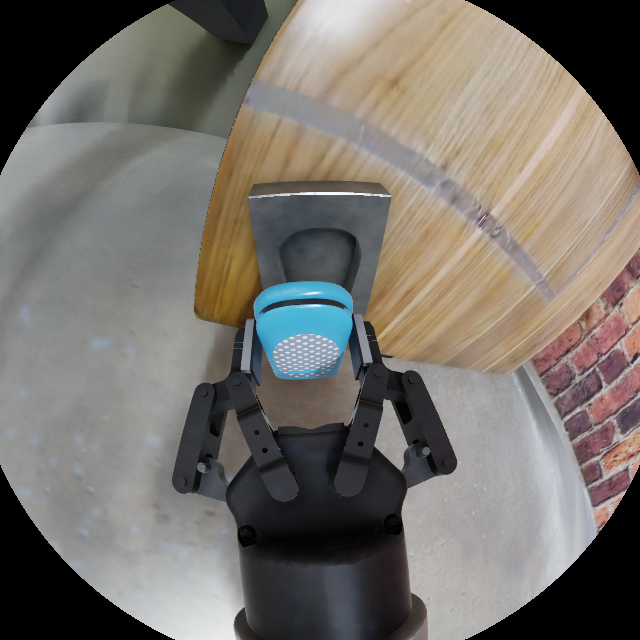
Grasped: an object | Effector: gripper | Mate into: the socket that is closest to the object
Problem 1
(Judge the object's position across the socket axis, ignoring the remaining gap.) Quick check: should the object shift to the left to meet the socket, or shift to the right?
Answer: It should shift to the right.

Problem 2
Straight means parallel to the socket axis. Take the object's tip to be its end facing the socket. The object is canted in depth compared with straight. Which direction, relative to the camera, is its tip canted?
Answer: Toward the camera

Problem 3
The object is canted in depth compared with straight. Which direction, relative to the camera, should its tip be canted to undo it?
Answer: Away from the camera

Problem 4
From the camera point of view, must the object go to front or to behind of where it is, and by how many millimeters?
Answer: To front, 3.0 mm

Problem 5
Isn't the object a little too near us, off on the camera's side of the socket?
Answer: No

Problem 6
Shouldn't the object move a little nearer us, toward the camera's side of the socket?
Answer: Yes
